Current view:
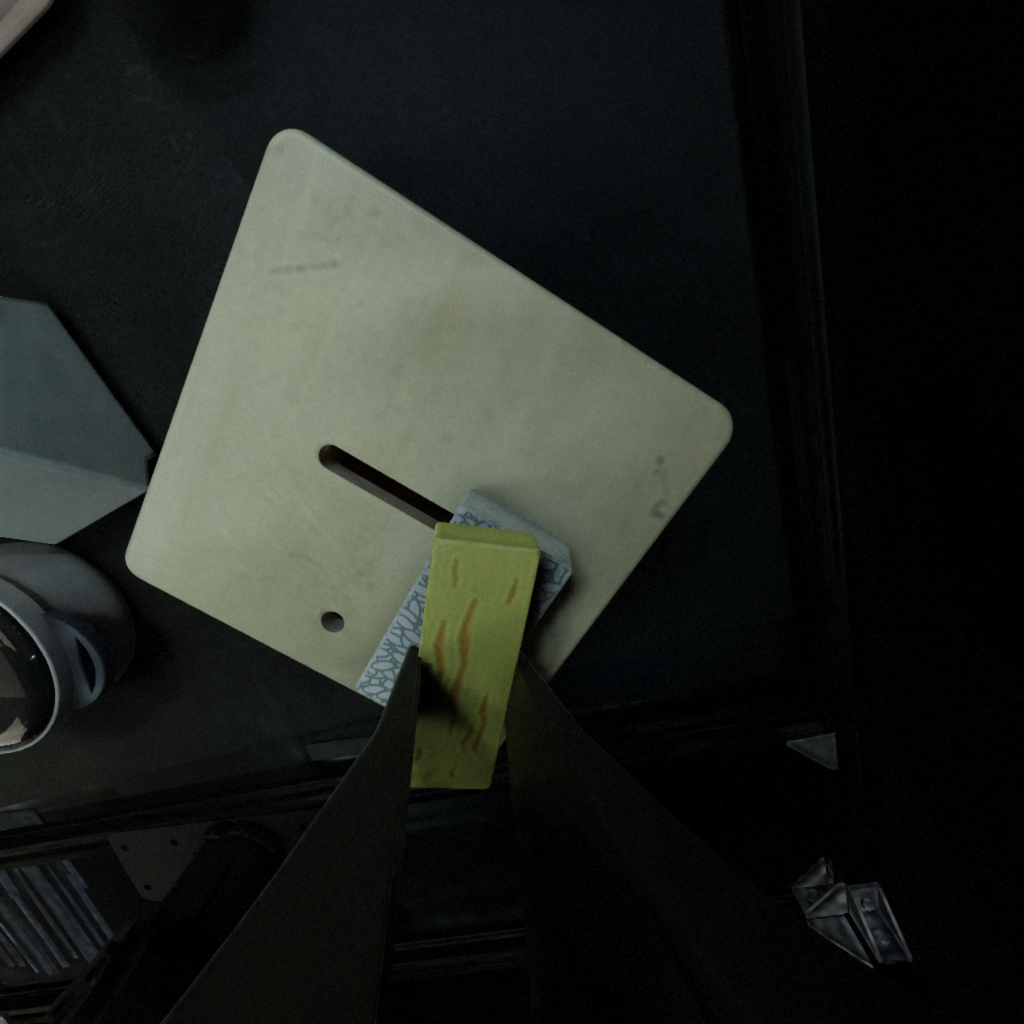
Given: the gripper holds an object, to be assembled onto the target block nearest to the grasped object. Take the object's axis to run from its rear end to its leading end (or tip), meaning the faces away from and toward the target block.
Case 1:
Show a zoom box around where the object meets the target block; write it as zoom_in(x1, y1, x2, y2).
zoom_in(250, 400, 730, 880)
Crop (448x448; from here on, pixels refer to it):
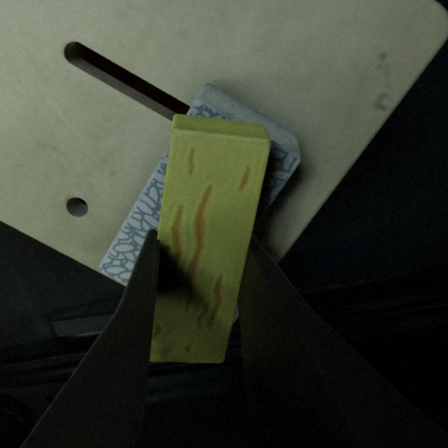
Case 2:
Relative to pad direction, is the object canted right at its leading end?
yes
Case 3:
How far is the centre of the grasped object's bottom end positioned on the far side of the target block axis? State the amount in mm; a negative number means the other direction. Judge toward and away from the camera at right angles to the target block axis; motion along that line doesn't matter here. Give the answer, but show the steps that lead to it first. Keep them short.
Leading end at (200, 235), target block at (193, 219)
Gap along the axis ≈ 6.8 mm
Pushed straight on, it lands at (203, 223)
Its miss has a component of 0.1 px farther from the camera
Scale that way ≈ 2.78 px/mm
Offset = 0.1 / 2.78 = 0.0 mm
So: 0.0
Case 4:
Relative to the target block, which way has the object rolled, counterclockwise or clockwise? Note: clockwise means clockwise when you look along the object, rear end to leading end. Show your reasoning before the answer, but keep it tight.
Across its leading end, its midline runs from (157, 232) to (241, 238)
Matched to the target block, that would run from (162, 220) to (236, 250)
So it's rolled about 20° counterclockwise
So: counterclockwise
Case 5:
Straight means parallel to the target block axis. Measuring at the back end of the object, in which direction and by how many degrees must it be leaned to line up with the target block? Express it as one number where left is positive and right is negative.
+10°
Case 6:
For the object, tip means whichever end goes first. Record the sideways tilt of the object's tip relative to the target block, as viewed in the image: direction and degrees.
Left, 10°
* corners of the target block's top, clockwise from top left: (196, 100), (300, 160), (190, 320), (97, 272)
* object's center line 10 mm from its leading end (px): (201, 258)
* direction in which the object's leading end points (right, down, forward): [-0.12, -0.33, 0.94]
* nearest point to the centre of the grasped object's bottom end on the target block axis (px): (189, 232)
